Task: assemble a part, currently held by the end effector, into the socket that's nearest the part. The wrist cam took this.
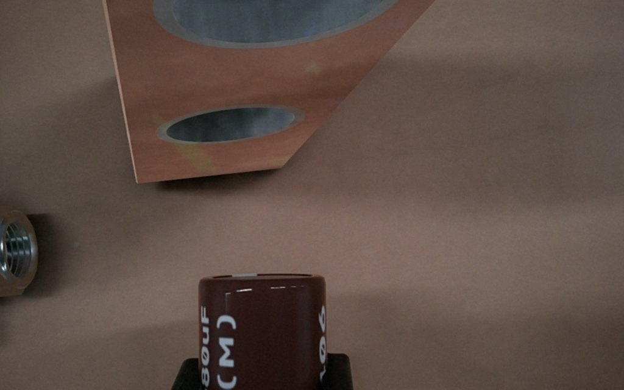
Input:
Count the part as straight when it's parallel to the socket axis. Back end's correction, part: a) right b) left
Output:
a
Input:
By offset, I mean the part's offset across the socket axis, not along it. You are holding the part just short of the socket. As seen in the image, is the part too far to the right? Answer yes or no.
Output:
Yes
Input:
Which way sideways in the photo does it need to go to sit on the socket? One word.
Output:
left
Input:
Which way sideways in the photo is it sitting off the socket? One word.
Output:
right
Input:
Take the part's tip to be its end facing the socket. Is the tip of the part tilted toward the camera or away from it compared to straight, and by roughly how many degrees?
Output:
Toward the camera, 4°
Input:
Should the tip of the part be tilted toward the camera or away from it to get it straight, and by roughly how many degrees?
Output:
Away from the camera, 4°
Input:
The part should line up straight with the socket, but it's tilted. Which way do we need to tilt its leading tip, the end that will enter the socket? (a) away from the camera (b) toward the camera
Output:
a
